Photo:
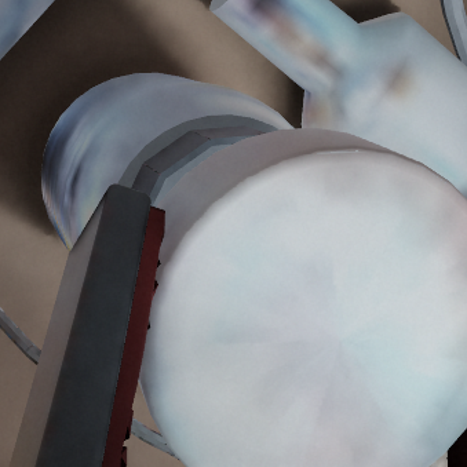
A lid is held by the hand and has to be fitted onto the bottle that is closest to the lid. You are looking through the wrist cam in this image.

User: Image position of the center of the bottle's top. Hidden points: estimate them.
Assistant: [246, 245]
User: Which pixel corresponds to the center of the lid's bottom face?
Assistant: [296, 295]
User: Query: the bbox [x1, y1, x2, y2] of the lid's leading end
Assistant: [121, 126, 450, 454]
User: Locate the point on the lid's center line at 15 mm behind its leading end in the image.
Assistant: [328, 328]
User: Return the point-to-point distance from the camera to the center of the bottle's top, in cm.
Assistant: 20.1 cm
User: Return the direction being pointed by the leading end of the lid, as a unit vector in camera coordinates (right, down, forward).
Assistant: [-0.37, -0.22, 0.90]
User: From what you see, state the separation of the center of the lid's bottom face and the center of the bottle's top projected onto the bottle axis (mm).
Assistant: 52.2 mm
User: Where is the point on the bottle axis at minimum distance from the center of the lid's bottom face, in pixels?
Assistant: [345, 315]
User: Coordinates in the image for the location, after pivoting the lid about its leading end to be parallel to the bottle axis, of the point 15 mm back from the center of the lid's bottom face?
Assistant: [334, 323]
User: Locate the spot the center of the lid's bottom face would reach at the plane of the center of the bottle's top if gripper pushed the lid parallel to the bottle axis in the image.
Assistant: [207, 229]
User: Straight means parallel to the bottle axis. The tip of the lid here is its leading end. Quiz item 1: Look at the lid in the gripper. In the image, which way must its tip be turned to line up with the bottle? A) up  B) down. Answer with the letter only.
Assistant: B
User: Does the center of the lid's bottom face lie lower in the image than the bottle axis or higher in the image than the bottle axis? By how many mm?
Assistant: Higher, 4.0 mm
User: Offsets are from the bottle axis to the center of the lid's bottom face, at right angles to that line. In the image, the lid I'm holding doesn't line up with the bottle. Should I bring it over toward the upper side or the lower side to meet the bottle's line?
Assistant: lower
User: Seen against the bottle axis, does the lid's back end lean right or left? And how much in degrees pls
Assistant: Left, 3 degrees
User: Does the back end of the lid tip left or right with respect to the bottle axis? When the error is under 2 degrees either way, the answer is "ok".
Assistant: Left
